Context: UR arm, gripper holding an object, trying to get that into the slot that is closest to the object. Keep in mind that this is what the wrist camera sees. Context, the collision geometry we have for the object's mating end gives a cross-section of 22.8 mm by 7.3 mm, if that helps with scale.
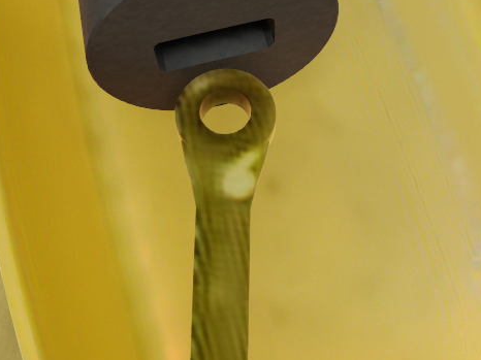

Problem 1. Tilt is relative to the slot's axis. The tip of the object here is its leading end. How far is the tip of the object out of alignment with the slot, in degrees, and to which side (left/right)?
14.4 degrees, right
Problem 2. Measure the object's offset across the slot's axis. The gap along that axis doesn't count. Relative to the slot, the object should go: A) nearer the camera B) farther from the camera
A
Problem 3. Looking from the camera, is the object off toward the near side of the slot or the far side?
Far side
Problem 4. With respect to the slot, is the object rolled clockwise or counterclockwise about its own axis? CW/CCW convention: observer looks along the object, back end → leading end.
clockwise
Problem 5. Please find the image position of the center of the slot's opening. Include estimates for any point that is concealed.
(215, 45)
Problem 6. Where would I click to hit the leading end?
(226, 74)
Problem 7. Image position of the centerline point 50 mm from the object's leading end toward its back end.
(222, 286)
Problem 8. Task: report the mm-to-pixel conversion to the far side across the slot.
2.4
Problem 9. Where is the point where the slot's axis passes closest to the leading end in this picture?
(220, 60)
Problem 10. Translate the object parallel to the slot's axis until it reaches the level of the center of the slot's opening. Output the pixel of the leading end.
(222, 60)
